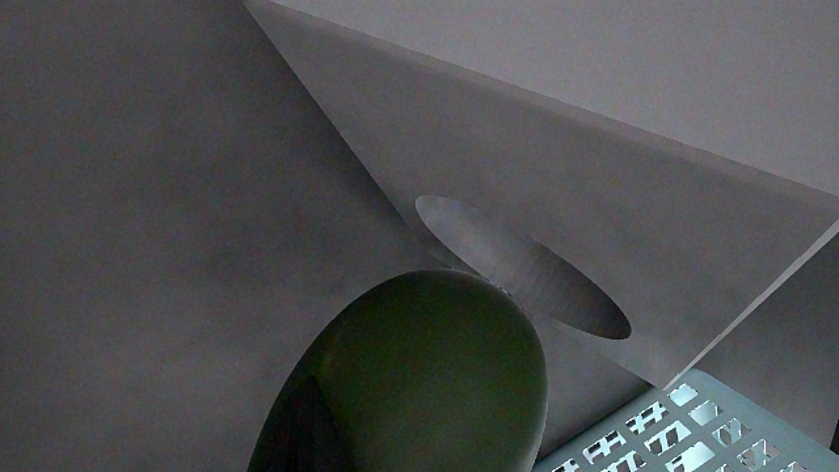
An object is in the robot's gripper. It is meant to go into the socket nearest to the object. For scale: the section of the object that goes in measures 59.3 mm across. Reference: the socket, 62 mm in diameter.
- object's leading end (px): (496, 286)
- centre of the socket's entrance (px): (514, 269)
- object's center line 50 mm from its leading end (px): (391, 445)
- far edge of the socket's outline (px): (501, 288)
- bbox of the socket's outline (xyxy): [415, 195, 631, 339]
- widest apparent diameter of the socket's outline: 253 px
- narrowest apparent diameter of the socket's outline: 59 px
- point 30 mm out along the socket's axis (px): (449, 369)
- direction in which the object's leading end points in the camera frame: [0.56, -0.82, 0.09]
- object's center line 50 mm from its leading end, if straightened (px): (389, 449)
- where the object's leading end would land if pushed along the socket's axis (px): (505, 271)

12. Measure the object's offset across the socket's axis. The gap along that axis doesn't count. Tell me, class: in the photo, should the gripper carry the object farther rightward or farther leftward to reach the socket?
It should carry it farther rightward.

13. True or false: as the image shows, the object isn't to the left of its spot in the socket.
False

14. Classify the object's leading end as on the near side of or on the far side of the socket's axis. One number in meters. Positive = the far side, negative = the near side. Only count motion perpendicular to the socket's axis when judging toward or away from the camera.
+0.0075

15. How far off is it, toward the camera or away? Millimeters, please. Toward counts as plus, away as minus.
-7.5 mm

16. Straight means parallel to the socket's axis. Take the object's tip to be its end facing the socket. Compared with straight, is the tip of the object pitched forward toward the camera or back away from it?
The tip is pitched forward toward the camera.

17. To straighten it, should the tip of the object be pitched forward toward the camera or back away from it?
The tip should be pitched back away from the camera.
